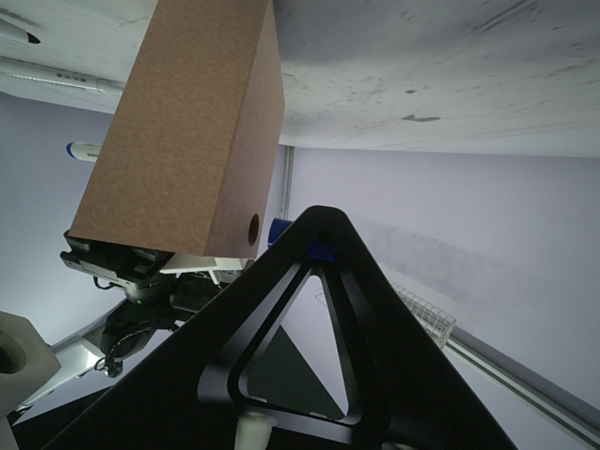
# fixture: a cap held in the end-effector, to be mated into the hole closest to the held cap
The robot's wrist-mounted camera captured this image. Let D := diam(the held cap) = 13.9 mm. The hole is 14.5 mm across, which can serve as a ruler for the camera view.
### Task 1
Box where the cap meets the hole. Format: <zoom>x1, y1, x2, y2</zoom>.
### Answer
<zoom>220, 180, 320, 280</zoom>
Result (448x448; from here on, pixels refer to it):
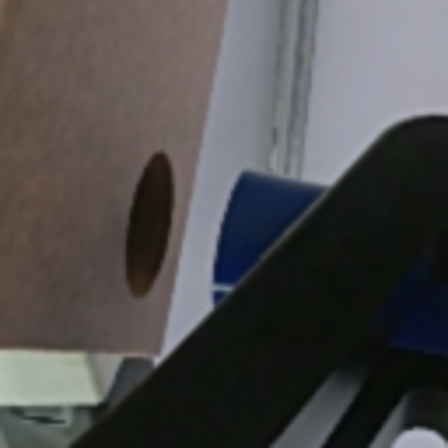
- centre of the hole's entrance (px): (151, 225)
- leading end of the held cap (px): (232, 240)
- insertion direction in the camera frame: [-0.99, -0.14, 0.05]
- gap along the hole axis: 8.5 mm
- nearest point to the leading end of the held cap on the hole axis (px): (236, 237)
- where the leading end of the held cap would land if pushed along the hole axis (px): (145, 227)

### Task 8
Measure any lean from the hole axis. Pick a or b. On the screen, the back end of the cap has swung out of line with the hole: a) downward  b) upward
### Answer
a

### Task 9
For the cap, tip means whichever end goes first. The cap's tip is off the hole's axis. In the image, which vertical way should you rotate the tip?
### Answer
Down
